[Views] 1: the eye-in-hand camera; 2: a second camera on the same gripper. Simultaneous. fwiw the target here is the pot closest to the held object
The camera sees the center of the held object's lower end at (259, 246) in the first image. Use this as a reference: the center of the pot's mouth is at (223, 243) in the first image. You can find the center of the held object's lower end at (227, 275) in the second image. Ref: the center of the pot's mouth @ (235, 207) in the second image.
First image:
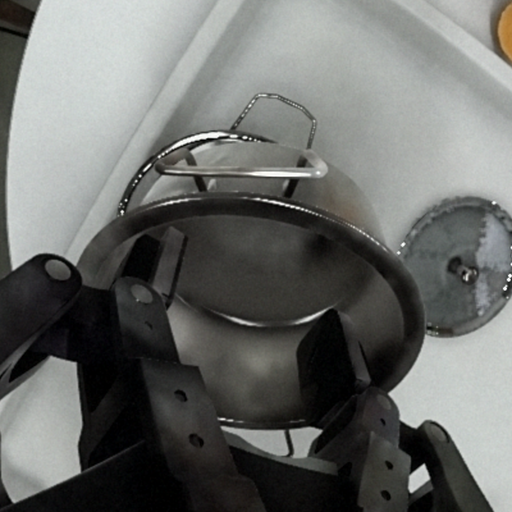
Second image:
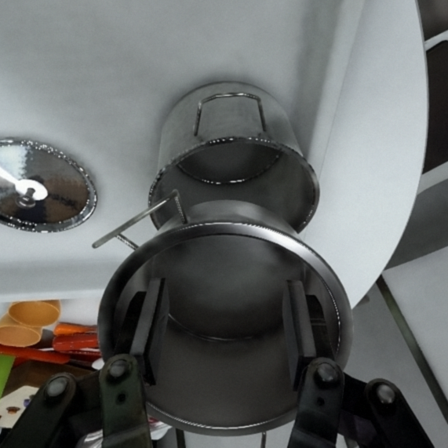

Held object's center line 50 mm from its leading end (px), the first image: (239, 359)
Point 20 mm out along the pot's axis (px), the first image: (222, 257)
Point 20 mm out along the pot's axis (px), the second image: (239, 235)
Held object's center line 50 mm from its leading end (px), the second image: (224, 349)
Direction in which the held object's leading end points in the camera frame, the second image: [0.00, -0.26, 0.96]
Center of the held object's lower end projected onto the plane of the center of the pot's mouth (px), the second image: (222, 225)
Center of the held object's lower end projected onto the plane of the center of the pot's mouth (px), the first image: (255, 224)
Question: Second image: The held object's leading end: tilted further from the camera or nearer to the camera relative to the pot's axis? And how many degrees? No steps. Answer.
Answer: Further, 25 degrees
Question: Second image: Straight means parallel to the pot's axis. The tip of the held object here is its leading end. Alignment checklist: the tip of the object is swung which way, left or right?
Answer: right
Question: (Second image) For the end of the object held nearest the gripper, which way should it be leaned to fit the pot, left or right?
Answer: right
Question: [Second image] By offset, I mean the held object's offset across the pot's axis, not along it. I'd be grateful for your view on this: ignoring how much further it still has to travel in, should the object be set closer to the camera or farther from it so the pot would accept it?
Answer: closer
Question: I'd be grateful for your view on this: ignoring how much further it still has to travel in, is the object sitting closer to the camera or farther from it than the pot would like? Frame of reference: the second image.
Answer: farther
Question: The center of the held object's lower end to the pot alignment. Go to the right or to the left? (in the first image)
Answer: Left
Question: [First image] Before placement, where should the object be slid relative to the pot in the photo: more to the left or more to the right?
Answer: It should be slid more to the left.
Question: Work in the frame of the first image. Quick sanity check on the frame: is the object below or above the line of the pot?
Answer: Above
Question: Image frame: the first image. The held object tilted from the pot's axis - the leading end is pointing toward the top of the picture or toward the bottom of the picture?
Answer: Up
